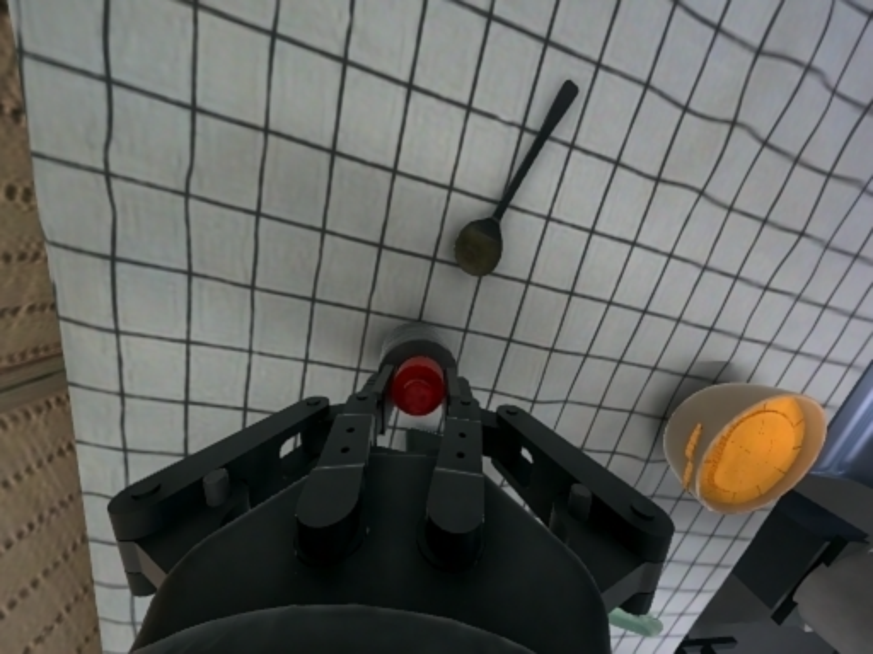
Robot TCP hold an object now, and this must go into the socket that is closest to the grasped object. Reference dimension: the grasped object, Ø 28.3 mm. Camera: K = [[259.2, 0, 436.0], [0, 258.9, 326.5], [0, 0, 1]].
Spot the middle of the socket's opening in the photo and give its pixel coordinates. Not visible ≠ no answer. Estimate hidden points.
(418, 377)

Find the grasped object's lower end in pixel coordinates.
(420, 379)

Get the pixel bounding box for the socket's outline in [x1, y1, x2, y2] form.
[395, 355, 441, 398]

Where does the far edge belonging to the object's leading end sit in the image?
(423, 401)

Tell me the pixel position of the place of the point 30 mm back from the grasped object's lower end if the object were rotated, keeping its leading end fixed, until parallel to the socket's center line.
(424, 407)

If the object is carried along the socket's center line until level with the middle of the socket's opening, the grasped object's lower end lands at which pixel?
(419, 373)

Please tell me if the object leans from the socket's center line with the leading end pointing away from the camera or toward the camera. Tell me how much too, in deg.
away, 11°

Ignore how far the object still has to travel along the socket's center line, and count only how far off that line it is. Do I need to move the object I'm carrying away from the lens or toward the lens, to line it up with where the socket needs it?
I need to move it away from the lens.
